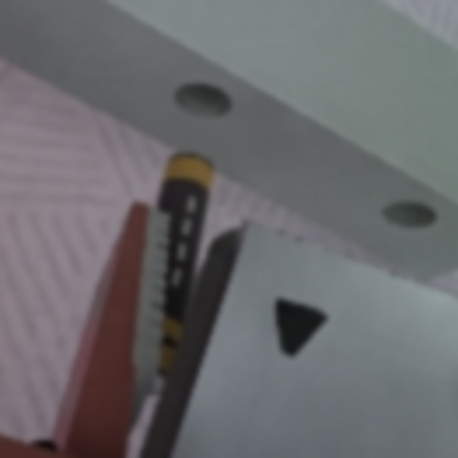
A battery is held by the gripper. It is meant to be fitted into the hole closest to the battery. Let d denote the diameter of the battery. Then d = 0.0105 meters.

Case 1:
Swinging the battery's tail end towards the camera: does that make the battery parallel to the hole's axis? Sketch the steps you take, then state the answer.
If it were straight, the battery would be seen about 62° from end-on
It's seen about 55° from end-on
Its tail end leans 62 - 55 = 7° towards the camera, so its leading end points away from the camera
Answer: no
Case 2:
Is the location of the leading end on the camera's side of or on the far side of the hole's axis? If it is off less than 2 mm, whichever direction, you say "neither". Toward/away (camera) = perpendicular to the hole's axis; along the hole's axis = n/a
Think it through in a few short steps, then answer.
Leading end at (190, 167), hole at (203, 100)
Gap along the axis ≈ 19.7 mm
Pushed straight in, it lands at (207, 89)
Its miss has a component of 12.3 px towards the camera
Scale that way ≈ 2.44 px/mm
Offset = 12.3 / 2.44 = 5.0 mm
Answer: camera's side
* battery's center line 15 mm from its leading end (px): (176, 230)
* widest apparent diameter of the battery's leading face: 50 px
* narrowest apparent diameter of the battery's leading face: 30 px
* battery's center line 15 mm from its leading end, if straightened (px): (175, 235)
